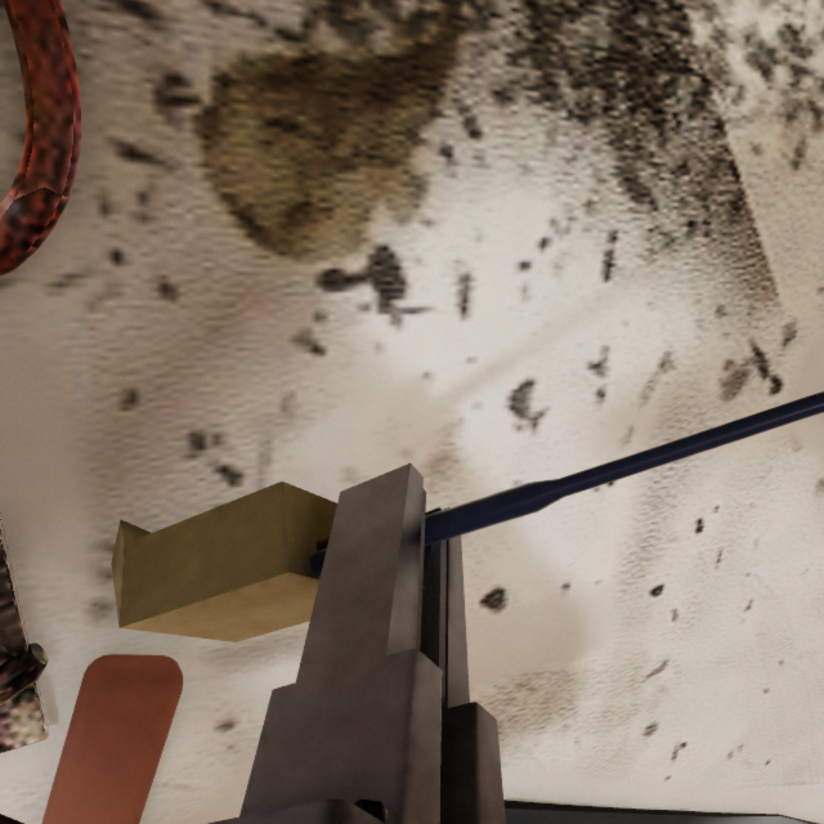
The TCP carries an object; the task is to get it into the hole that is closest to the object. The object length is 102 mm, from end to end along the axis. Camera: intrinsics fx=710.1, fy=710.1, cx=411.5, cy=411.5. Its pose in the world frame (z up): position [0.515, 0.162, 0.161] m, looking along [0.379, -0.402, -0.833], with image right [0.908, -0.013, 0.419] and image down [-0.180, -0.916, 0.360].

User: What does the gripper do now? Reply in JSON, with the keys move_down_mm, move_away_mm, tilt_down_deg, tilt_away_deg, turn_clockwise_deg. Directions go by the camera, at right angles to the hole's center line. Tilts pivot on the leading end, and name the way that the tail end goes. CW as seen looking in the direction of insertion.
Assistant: {"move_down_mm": -2.3, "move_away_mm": 4.9, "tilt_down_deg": 0, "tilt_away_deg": 0, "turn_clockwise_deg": 0}
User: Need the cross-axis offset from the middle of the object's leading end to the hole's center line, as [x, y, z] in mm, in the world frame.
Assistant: [3.5, 0.0, -4.1]
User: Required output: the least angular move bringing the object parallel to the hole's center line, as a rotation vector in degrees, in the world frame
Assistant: [0, 0, 0]
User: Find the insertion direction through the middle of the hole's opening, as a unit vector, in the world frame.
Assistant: [-0.67, -0.47, -0.57]
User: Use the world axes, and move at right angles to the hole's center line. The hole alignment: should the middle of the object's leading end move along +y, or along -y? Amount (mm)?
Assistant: 0.0 mm
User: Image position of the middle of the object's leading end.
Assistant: (318, 565)
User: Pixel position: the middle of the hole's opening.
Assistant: (325, 550)
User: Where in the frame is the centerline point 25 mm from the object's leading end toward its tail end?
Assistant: (426, 530)
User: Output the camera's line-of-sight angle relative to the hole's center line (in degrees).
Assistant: 56
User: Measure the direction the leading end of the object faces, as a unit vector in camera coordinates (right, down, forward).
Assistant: [-0.84, 0.34, 0.42]
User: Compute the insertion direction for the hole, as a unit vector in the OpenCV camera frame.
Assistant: [-0.84, 0.35, 0.41]
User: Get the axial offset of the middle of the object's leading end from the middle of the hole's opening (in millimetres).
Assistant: 0.7
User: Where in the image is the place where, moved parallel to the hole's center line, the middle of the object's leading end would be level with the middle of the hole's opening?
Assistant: (315, 566)
